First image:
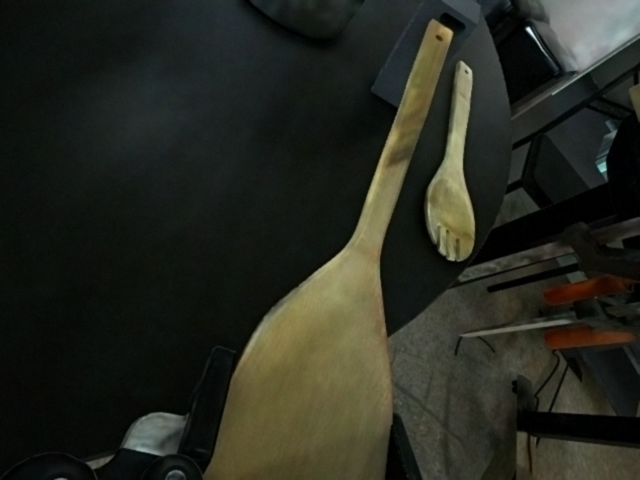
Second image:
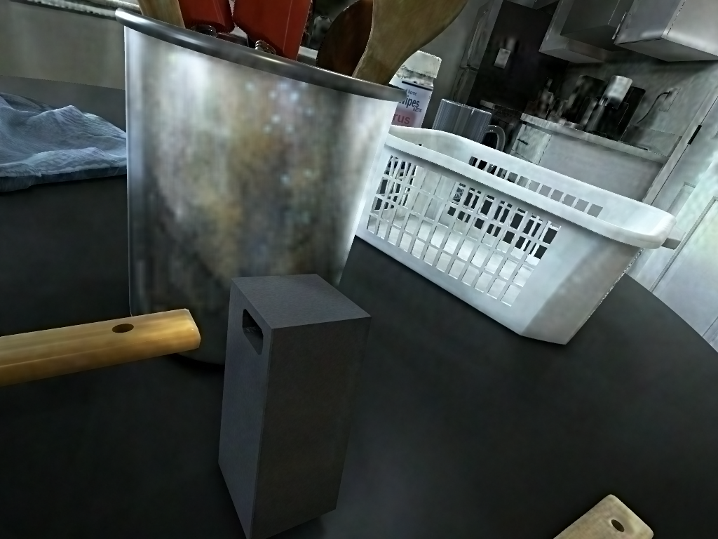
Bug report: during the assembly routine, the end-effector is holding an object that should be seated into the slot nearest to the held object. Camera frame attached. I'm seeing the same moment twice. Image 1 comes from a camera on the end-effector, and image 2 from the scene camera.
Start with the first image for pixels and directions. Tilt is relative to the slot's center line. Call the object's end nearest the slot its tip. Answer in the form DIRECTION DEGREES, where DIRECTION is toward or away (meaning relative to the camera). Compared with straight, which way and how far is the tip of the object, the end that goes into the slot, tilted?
toward 4

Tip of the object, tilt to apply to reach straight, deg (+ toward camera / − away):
-4°

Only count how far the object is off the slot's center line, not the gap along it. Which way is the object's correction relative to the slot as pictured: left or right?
Right

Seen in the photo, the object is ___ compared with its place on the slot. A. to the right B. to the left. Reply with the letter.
B

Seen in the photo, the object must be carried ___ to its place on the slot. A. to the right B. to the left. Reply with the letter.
A

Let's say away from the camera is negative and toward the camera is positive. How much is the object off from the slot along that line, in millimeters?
+3 mm
